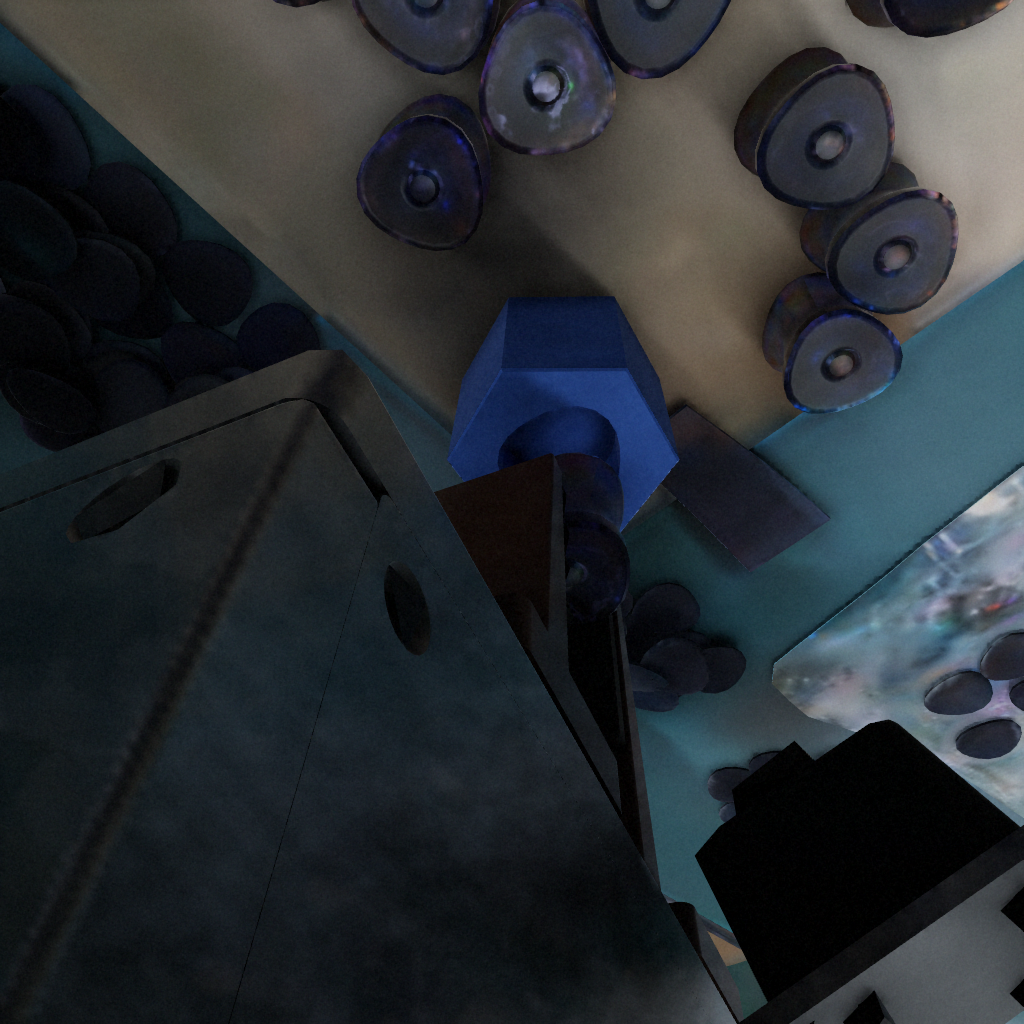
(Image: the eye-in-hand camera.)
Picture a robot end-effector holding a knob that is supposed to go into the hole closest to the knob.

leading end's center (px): [564, 504]
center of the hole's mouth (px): [562, 461]
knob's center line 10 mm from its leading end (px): [565, 537]
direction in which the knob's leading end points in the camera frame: [0.04, -0.60, 0.80]
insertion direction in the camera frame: [0.04, -0.60, 0.80]
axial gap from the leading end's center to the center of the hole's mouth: 12 mm
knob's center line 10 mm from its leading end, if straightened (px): [565, 536]
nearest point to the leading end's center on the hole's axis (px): [563, 495]
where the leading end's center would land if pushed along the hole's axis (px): [563, 469]
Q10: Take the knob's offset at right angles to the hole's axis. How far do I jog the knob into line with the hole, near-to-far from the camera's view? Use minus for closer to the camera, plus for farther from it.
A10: -2 mm
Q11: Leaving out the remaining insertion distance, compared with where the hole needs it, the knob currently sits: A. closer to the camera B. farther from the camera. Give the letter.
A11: B
